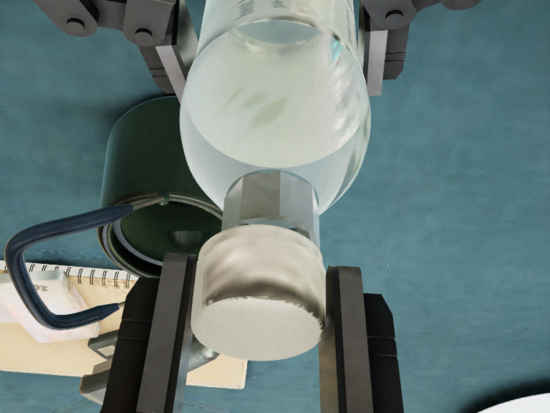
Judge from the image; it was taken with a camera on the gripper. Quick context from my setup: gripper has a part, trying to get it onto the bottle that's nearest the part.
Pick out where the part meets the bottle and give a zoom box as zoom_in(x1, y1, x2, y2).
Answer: zoom_in(160, 140, 360, 340)
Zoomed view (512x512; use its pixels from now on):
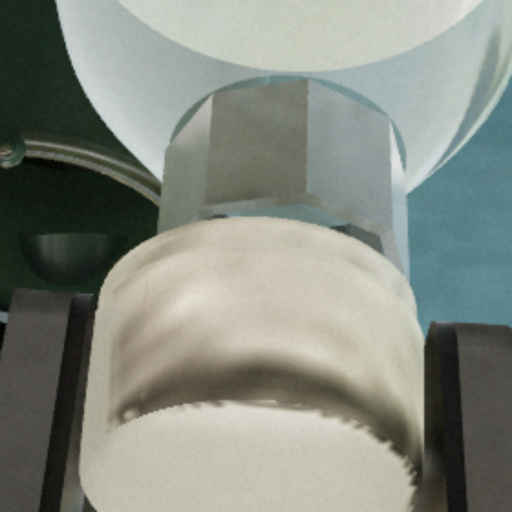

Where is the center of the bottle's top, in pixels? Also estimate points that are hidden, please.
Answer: [283, 278]

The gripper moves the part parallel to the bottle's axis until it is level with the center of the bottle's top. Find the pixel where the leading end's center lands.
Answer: [261, 251]

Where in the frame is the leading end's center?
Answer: [258, 312]

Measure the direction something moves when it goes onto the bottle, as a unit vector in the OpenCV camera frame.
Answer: [0.03, -0.74, 0.68]

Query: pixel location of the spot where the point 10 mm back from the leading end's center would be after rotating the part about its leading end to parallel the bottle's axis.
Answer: [253, 401]

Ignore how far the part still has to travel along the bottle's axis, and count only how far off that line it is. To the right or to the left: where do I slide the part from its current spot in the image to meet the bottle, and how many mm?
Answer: To the right, 2.3 mm

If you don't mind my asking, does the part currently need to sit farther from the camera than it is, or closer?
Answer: farther

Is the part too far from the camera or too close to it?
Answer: Too close to the camera, by 4.0 mm.

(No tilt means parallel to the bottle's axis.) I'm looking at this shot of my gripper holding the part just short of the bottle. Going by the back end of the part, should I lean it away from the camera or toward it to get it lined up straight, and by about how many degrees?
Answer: Toward the camera, 3°

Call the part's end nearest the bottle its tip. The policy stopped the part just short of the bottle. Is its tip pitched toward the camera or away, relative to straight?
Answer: Its tip is pitched toward the camera.

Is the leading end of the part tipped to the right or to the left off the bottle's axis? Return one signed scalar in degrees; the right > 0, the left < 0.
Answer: 0

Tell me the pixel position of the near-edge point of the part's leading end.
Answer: [261, 214]

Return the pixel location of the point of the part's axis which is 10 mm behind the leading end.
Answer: [254, 404]
